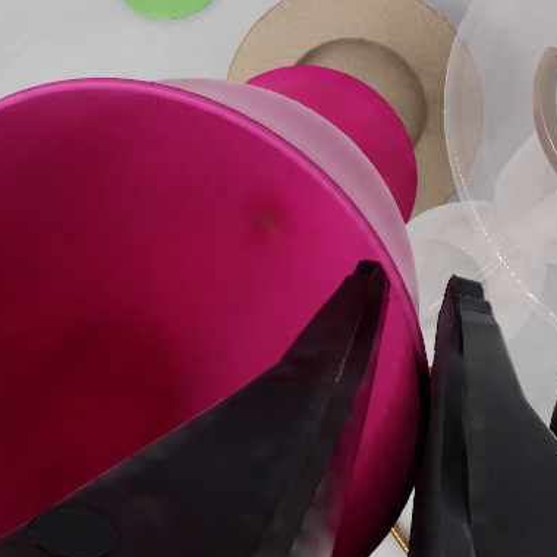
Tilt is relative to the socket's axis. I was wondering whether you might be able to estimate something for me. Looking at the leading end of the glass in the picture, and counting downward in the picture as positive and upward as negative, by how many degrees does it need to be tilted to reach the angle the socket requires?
-4°
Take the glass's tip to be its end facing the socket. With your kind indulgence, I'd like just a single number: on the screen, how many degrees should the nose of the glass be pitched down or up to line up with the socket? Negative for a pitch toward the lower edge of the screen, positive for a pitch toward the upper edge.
+4°
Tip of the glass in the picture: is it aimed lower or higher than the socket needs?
lower
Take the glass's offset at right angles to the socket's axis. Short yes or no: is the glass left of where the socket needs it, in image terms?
Yes
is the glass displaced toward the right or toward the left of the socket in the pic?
toward the left
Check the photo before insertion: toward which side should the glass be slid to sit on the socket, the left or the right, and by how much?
The right, 1.9 mm
